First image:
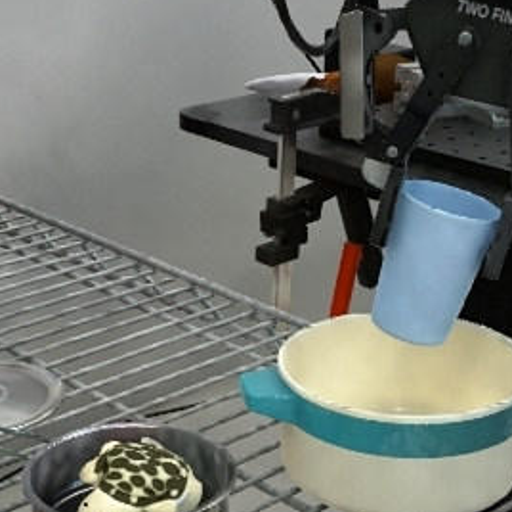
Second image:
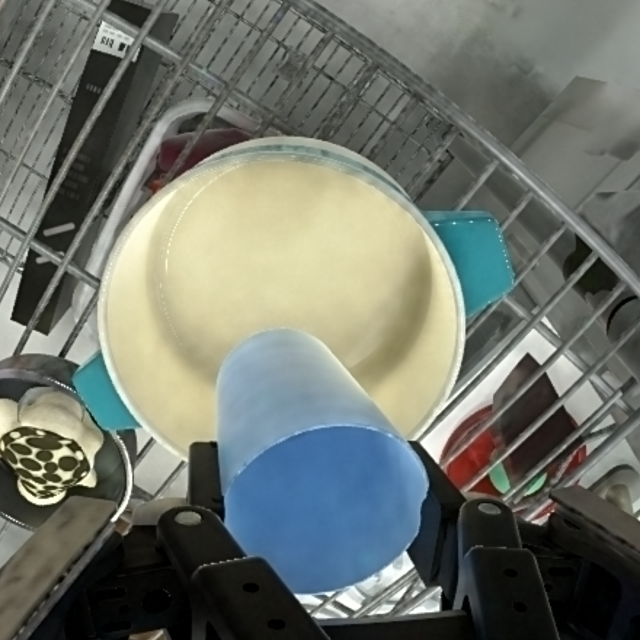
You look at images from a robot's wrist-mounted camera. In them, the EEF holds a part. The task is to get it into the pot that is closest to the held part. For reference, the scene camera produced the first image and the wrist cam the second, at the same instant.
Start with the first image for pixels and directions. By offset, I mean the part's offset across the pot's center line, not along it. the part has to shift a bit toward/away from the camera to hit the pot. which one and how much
away, 5.1 mm
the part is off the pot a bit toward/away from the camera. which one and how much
toward, 5.1 mm
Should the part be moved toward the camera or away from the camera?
away from the camera
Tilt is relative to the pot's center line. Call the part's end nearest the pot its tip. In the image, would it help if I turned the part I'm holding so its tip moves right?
Yes
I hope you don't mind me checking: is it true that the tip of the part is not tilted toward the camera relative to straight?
No
